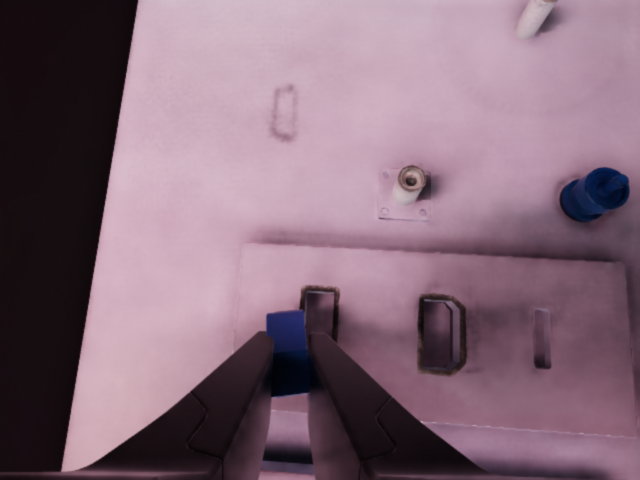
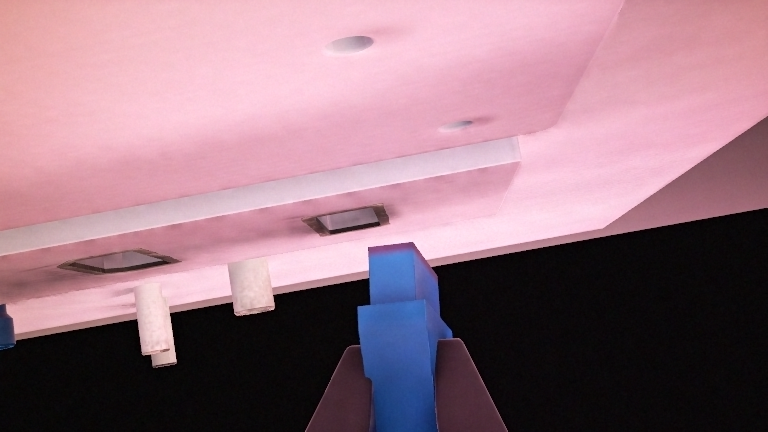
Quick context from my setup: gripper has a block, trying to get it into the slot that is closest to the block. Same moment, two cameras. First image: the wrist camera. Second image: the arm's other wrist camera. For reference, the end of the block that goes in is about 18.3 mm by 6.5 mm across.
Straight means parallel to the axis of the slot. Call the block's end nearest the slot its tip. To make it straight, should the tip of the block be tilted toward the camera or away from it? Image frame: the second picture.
The tip should be tilted 12° toward the camera.
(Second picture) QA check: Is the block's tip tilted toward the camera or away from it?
The tip is tilted 12° away from the camera.
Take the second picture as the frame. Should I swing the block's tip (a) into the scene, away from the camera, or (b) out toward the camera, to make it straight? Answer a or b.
b
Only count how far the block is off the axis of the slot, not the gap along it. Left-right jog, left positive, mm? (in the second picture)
7.2 mm
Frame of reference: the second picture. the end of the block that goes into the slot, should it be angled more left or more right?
left
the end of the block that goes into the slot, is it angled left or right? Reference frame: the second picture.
right
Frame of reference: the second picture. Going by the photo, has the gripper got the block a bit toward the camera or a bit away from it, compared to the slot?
A bit toward the camera, 5.7 mm.
